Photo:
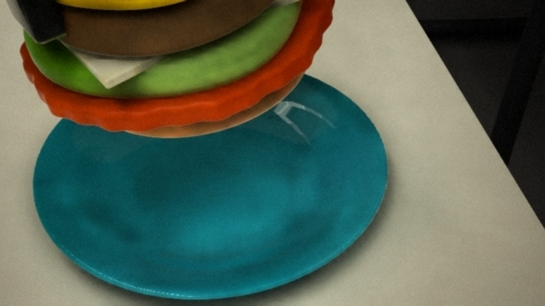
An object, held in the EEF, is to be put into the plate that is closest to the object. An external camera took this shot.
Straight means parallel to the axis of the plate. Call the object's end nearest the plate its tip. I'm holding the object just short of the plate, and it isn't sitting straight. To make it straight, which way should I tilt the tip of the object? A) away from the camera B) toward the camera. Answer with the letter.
B
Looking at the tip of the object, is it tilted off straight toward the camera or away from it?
Away
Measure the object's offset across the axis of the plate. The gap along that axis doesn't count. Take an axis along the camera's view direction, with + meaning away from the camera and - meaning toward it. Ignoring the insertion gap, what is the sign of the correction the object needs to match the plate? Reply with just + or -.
+
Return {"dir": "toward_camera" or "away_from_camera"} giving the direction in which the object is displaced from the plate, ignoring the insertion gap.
{"dir": "toward_camera"}
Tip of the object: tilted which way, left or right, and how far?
11° to the right
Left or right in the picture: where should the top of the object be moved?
Right
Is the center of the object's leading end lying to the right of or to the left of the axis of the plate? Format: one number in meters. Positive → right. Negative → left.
-0.0011
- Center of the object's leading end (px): (198, 65)
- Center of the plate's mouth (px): (207, 168)
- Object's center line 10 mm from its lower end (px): (189, 34)
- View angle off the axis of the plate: 51°
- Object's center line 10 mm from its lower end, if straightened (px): (196, 32)
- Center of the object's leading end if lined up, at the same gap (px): (202, 63)
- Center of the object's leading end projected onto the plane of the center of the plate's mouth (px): (203, 170)
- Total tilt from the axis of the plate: 11°
